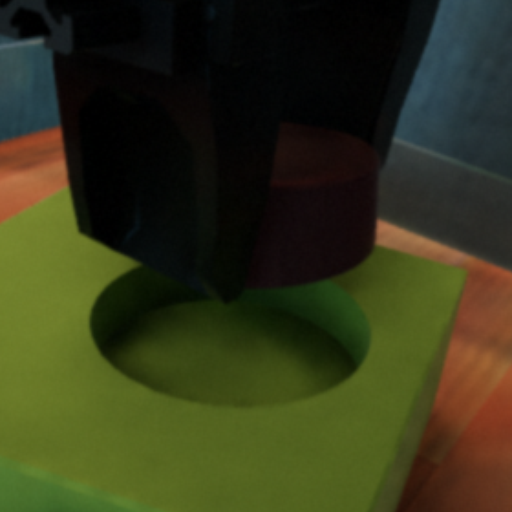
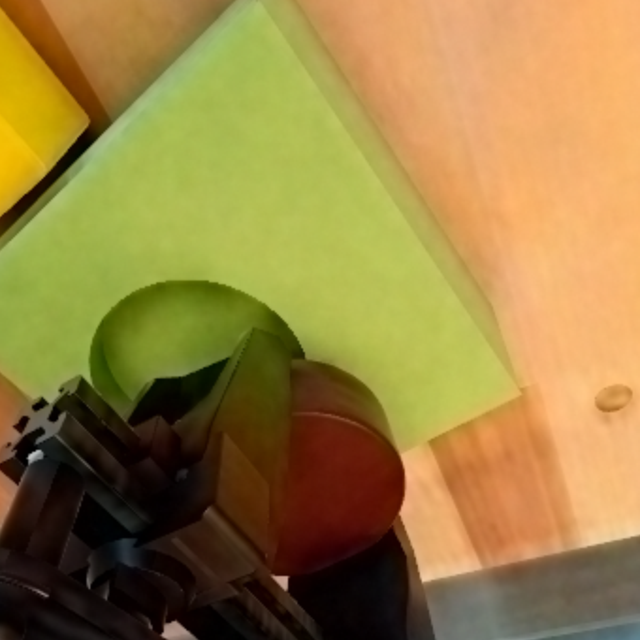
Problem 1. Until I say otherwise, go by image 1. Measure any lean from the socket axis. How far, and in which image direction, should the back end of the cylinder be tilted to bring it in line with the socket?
6° to the right
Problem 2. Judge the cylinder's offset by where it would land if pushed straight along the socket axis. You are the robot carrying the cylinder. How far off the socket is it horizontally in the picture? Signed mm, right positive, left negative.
+2.4 mm
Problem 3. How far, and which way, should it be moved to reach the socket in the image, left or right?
2.4 mm left
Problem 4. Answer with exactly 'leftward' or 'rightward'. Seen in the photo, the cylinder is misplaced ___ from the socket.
rightward
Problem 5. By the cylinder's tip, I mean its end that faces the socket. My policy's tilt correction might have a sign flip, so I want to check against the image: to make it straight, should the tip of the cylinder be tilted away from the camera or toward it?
The tip should be tilted away from the camera.
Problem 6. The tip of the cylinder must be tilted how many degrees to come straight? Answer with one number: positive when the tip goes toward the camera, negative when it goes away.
-6°
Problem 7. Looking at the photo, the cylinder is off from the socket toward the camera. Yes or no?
No
